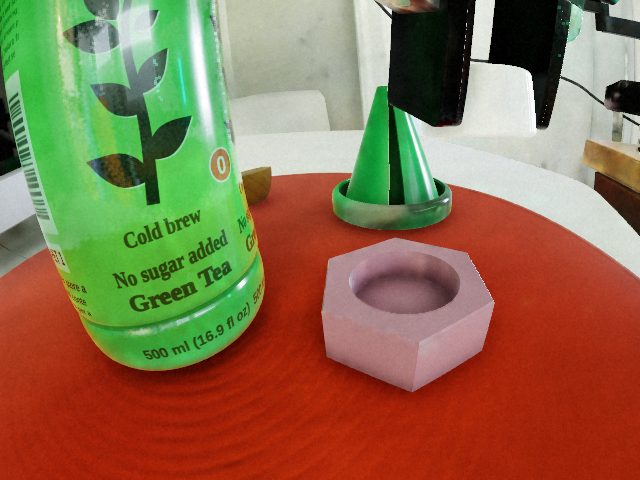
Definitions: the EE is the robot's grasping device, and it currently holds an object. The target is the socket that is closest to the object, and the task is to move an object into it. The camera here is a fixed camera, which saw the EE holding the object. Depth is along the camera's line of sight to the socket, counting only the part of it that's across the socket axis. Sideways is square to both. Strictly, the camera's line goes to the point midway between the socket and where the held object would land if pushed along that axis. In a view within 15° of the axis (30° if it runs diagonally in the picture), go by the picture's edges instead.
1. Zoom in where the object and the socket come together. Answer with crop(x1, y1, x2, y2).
crop(260, 30, 640, 410)
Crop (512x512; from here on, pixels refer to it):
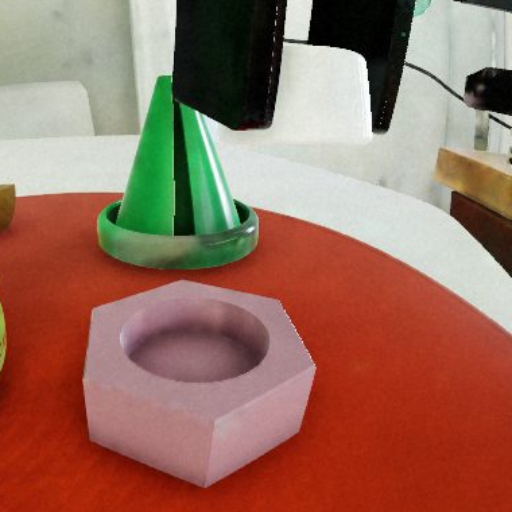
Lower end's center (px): [294, 142]
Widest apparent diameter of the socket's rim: 150 px
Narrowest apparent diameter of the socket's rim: 84 px
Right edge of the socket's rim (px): [270, 341]
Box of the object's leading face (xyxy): [217, 141, 372, 144]
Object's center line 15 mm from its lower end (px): [288, 65]
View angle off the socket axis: 56°
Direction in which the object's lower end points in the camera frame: [0.11, 0.95, 0.30]
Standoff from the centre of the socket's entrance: 39.5 mm
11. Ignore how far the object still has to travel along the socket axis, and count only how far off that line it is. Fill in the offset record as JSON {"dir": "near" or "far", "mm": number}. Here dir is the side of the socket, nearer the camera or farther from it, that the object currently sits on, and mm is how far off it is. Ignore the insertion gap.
{"dir": "far", "mm": 8.3}
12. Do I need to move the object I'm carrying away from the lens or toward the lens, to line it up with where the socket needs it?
I need to move it toward the lens.
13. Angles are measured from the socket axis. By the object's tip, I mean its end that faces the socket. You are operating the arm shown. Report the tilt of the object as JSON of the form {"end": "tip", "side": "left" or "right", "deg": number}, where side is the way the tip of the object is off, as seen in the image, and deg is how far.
{"end": "tip", "side": "right", "deg": 4}
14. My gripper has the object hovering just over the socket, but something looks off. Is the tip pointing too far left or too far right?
Too far right.
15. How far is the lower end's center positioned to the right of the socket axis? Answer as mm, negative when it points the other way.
18.1
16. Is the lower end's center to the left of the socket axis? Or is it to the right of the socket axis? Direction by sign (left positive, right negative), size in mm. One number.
-18.1
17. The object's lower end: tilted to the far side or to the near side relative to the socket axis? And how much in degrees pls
Near side, 8°
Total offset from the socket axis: 19.9 mm
